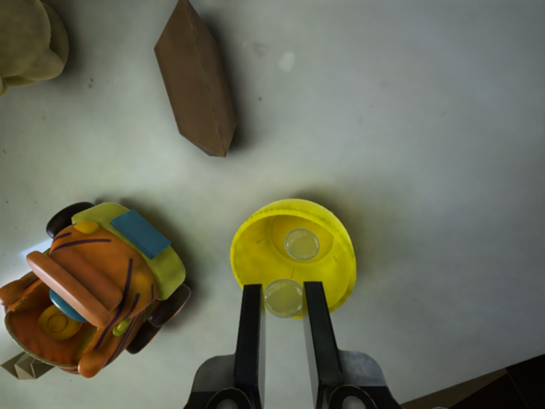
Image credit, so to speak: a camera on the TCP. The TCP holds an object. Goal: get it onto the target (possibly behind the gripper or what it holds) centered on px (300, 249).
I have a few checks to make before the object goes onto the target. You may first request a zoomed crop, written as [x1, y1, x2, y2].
[230, 230, 350, 350]
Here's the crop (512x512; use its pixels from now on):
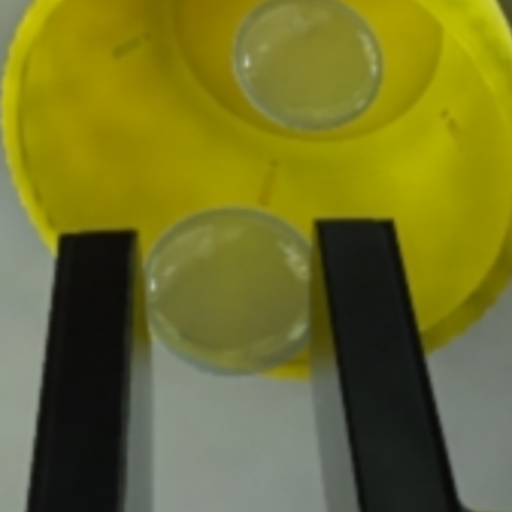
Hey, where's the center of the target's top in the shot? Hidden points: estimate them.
(300, 81)
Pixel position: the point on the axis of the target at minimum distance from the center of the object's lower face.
(247, 248)
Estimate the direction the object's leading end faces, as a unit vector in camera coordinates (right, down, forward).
[0.01, -0.43, 0.90]
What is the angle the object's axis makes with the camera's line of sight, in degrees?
45
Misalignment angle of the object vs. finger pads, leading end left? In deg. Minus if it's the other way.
0
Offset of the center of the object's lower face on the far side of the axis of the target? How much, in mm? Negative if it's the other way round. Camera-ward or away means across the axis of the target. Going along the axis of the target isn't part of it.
3.7
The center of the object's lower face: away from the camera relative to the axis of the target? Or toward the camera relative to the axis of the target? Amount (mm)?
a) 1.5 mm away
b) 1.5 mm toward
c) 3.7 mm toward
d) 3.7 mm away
d
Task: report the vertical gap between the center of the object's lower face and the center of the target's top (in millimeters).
32.9
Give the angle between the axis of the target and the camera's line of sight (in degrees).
32
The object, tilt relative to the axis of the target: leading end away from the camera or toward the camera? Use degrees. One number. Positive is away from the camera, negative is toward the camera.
-1
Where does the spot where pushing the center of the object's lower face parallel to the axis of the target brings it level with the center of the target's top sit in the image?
(288, 103)
